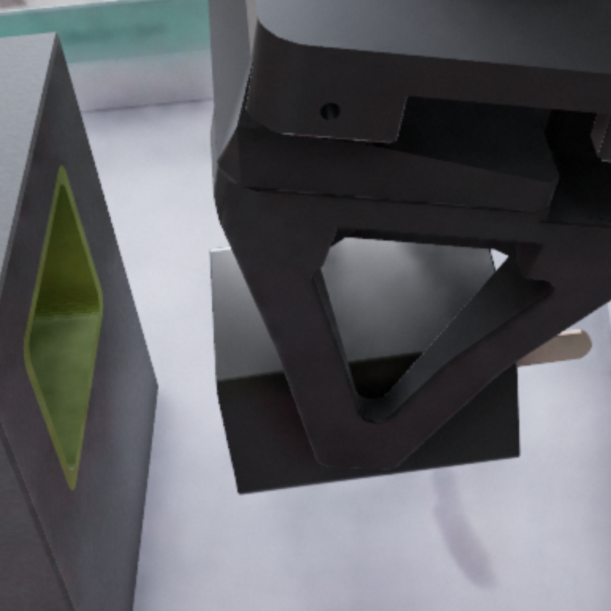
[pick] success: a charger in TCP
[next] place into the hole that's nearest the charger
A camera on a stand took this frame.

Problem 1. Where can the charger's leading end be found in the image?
[222, 370]

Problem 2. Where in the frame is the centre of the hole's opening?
[67, 324]

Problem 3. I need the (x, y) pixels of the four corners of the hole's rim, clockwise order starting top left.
[62, 175], [100, 302], [72, 478], [26, 351]

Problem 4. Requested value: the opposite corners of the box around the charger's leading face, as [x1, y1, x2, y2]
[207, 242, 238, 503]

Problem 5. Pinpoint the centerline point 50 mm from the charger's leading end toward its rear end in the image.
[490, 333]

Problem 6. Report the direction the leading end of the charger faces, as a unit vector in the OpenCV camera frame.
[-0.99, 0.14, 0.02]

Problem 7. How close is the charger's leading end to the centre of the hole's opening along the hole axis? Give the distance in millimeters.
23.3 mm

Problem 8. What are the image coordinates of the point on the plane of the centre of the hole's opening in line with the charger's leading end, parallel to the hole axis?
[99, 380]

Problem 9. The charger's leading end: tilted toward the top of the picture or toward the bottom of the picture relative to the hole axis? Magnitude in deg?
Down, 3.1°

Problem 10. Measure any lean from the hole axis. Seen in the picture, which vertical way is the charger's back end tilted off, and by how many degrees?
Up, 3.1°

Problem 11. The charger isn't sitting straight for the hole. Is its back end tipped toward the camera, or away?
Away

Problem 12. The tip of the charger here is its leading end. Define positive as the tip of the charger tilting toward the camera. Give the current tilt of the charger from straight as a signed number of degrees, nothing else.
4.8

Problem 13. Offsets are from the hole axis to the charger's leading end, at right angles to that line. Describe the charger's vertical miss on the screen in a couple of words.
Too far down

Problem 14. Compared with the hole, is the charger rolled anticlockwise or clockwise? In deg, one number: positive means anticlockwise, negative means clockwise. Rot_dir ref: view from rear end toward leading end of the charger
-2.2

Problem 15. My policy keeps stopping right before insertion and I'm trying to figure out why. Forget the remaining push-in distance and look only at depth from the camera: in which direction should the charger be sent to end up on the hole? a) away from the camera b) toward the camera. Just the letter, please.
b

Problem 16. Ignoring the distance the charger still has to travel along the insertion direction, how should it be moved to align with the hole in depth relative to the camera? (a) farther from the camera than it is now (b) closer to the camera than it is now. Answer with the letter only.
b
